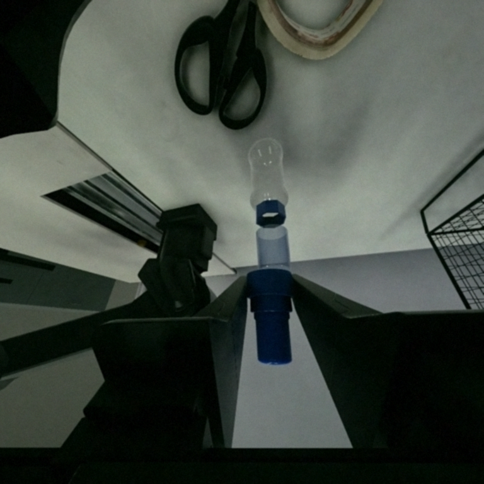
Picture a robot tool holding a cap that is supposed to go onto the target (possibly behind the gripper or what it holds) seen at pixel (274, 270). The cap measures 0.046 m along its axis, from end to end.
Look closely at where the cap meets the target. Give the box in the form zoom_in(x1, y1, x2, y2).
zoom_in(160, 230, 340, 410)
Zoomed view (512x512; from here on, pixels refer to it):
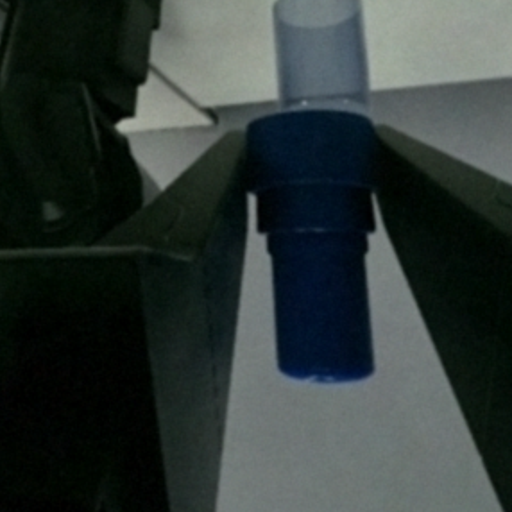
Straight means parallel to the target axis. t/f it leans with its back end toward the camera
false
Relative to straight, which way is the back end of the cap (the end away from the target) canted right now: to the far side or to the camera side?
Far side
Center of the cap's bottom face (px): (308, 126)
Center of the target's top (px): (325, 116)
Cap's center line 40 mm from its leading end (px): (323, 340)
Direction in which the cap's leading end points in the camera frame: [0.00, -0.90, 0.44]
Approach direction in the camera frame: [0.01, -0.89, 0.46]
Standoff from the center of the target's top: 2.8 mm
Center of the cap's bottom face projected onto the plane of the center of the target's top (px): (307, 114)
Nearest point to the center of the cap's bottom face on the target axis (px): (326, 128)
